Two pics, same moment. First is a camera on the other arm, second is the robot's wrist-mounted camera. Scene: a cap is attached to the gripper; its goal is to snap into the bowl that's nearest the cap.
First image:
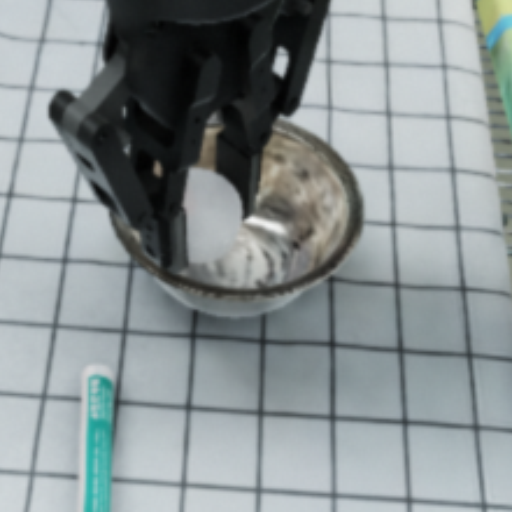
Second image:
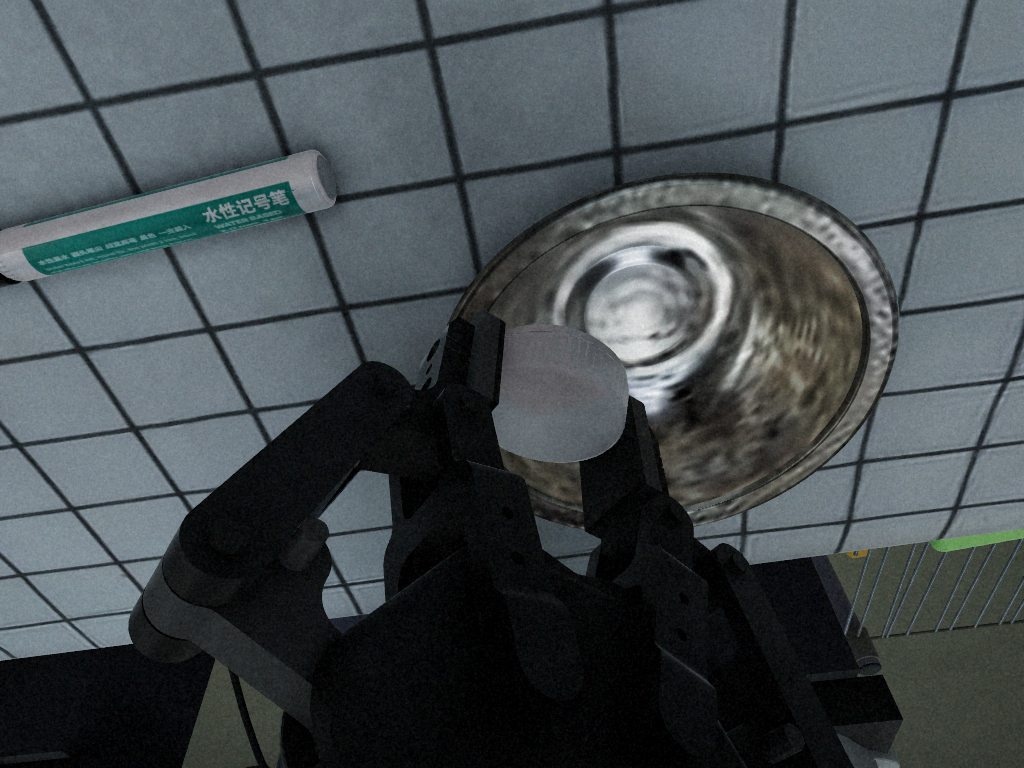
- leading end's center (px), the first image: (196, 225)
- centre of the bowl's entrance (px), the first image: (237, 201)
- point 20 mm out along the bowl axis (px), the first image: (241, 166)
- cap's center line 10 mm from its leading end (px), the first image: (199, 212)
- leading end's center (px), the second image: (552, 377)
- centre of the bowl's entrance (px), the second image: (659, 393)
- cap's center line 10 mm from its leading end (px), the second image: (546, 405)
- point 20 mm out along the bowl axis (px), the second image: (673, 440)
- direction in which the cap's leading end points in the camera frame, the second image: [0.18, -0.75, 0.64]
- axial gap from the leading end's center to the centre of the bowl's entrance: 10.0 mm
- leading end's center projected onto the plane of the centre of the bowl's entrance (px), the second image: (549, 355)
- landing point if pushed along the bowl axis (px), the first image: (195, 241)

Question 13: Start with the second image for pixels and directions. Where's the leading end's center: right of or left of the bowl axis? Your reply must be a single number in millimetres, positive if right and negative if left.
-28.3

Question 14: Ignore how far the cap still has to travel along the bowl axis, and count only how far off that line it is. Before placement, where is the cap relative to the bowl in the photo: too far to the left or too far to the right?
It's too far to the left.

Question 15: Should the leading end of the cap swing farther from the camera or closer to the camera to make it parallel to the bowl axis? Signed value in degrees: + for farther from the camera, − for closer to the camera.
+7

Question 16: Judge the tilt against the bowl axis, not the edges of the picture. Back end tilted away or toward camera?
away

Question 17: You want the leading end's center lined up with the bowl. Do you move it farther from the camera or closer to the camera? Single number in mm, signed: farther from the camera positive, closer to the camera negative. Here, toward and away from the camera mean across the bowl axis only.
+23.1

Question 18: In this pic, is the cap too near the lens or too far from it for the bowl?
Too near

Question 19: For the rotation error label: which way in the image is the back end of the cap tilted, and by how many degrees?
Left, 15°

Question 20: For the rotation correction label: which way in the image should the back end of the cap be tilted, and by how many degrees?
Right, 15°

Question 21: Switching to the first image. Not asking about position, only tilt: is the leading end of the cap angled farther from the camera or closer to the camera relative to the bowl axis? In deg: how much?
farther, 14 degrees

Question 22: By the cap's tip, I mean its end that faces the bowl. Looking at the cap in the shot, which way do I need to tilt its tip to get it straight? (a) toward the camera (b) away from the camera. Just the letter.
a
